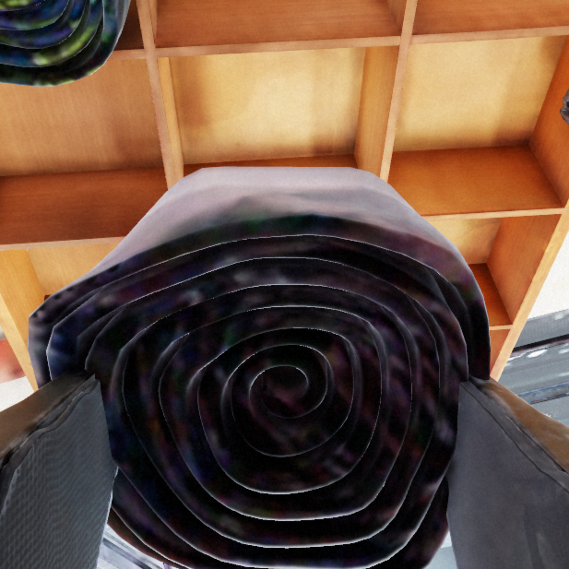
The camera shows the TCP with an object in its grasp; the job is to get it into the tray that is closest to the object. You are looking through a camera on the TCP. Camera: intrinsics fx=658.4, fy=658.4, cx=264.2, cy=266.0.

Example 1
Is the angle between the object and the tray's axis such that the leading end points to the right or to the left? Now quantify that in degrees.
3° right
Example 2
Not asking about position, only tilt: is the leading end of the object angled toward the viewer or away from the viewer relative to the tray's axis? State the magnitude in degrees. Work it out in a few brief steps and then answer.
If it were straight, the object would be seen about 51° from end-on
It's seen about 19° from end-on
Its back end leans 51 - 19 = 32° toward the viewer, so its leading end points away from the viewer
So: 32° away
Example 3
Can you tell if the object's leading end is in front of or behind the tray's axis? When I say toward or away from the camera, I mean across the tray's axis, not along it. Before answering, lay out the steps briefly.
Leading end at (279, 302), tray at (279, 149)
Gap along the axis ≈ 75.2 mm
Pushed straight in, it lands at (259, 145)
Its miss has a component of 6.8 px toward the viewer
Scale that way ≈ 2.14 px/mm
Offset = 6.8 / 2.14 = 3.2 mm
So: In front
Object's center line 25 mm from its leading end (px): (278, 333)
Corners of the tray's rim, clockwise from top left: (156, 57), (400, 43), (373, 219), (182, 233)
